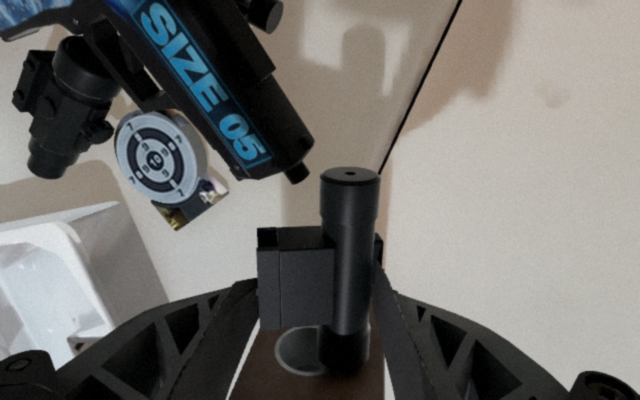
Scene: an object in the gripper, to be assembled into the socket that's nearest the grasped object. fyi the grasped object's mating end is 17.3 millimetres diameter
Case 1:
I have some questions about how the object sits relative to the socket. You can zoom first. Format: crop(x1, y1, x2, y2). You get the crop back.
crop(160, 60, 470, 370)
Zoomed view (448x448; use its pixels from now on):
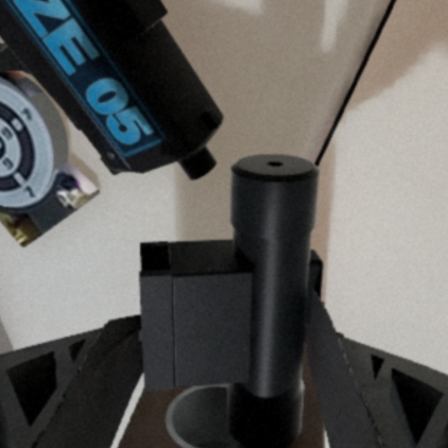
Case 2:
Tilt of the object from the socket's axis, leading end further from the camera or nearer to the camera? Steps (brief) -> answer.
If it were straight, the object would be seen about 46° from end-on
It's seen about 48° from end-on
Its tail end leans 48 - 46 = 2° further from the camera, so its leading end points nearer to the camera
Answer: Nearer
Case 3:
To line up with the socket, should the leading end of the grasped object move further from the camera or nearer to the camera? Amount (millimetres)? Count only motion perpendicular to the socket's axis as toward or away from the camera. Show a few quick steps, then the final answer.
Leading end at (264, 426), socket at (215, 416)
Gap along the axis ≈ 1.4 mm
Pushed straight in, it lands at (263, 431)
Its miss has a component of 12.7 px nearer to the camera
Scale that way ≈ 3.09 px/mm
Offset = 12.7 / 3.09 = 4.1 mm
Answer: 4.1 mm further
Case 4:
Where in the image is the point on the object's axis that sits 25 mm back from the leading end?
(267, 335)
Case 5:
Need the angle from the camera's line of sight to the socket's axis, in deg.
47
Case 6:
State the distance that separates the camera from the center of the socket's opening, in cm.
14.5 cm
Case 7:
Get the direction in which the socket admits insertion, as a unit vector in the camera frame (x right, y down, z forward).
[-0.02, 0.93, 0.37]
